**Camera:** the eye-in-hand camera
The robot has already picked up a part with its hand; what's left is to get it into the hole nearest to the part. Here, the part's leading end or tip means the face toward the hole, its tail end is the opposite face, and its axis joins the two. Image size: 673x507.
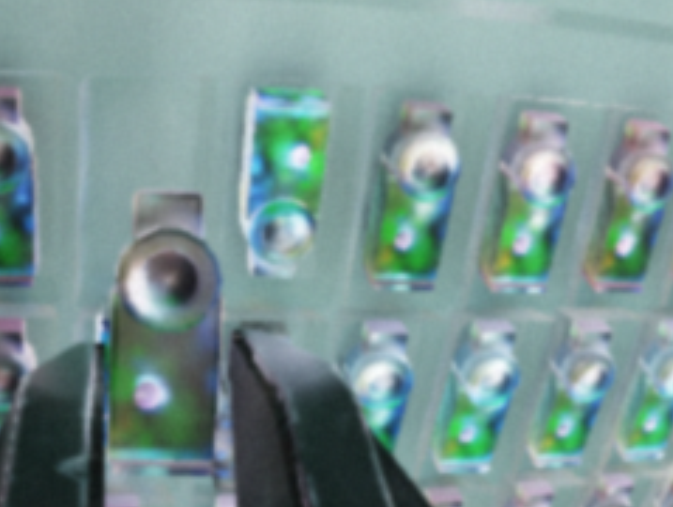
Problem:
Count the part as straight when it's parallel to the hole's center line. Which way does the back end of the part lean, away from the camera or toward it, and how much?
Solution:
Toward the camera, 21 degrees.
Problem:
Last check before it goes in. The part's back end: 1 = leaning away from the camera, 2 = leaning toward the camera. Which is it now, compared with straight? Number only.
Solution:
2
